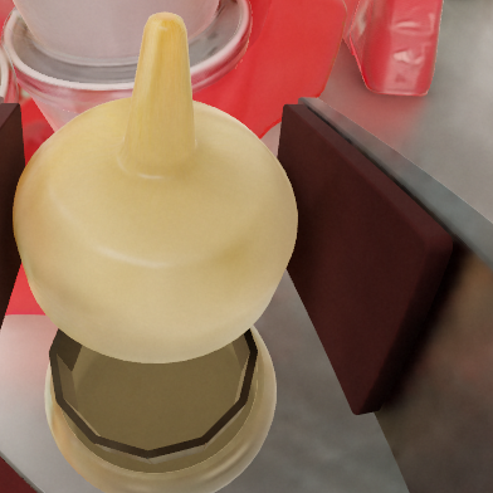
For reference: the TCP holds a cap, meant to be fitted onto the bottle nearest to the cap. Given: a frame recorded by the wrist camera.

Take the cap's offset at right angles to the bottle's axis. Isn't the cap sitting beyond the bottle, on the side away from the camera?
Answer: Yes

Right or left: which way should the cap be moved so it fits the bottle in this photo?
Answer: left

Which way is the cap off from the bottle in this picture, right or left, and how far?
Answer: Right, 3 mm

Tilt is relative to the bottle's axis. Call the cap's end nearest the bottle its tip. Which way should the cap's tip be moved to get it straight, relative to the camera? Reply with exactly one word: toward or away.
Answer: away

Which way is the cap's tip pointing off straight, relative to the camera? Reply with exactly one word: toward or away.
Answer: toward

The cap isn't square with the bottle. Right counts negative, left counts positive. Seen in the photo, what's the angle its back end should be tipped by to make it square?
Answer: 7°

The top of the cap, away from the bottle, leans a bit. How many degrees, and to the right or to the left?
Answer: 7° to the right
